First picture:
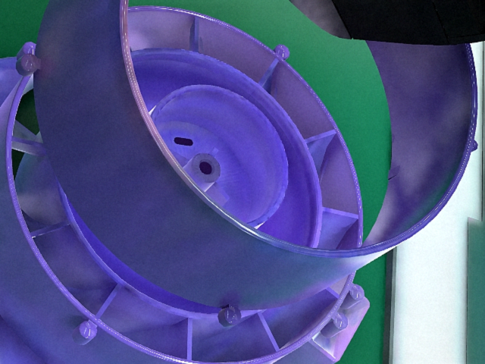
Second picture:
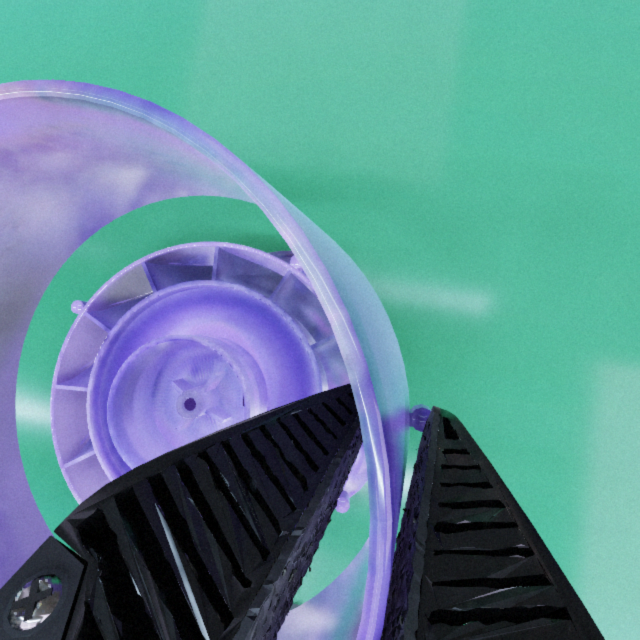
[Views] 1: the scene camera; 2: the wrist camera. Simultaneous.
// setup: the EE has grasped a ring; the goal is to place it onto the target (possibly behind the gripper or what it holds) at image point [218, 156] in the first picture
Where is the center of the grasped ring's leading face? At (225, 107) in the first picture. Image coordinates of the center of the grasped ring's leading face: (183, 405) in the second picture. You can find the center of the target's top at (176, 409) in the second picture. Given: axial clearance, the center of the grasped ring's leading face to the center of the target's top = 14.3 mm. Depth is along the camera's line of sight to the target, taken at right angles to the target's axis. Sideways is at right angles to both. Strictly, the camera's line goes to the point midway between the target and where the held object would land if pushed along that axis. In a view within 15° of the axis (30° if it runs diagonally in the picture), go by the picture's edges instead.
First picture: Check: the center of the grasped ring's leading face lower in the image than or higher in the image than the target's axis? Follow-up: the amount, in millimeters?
9.4 mm higher
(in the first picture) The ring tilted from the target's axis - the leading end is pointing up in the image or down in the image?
Up
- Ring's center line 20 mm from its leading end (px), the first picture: (258, 85)
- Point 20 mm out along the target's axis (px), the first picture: (247, 129)
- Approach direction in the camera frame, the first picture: [-0.45, 0.39, 0.80]
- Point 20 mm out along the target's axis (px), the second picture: (138, 422)
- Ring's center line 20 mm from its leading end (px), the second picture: (130, 423)
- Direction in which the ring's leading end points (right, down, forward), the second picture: [0.20, 0.04, 0.98]
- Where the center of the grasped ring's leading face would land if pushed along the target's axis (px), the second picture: (204, 397)
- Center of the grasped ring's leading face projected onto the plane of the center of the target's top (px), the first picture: (205, 126)
